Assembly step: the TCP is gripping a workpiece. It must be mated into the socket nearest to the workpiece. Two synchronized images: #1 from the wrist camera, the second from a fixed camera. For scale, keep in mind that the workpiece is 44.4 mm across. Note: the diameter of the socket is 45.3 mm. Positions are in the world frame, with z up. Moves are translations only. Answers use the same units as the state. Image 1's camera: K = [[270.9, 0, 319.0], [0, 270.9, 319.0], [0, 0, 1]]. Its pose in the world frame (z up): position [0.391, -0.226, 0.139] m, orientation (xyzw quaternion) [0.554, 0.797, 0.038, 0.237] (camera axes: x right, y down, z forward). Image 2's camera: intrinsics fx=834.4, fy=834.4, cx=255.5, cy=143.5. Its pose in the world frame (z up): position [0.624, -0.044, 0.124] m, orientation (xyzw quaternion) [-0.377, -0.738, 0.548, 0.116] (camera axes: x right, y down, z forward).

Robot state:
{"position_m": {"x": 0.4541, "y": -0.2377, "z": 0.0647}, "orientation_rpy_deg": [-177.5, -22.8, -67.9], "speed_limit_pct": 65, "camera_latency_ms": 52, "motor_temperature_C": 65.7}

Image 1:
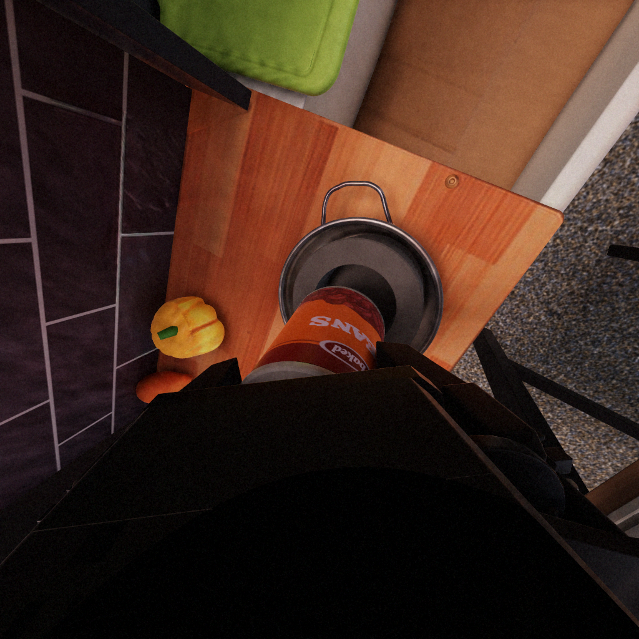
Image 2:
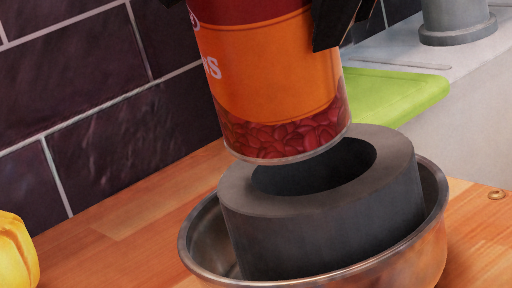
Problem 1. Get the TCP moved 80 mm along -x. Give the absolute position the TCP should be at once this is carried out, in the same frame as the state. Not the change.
{"x": 0.3741, "y": -0.2377, "z": 0.0647}
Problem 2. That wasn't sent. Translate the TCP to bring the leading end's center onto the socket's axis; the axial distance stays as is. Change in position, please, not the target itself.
{"x": -0.0068, "y": 0.0009, "z": 0.0000}
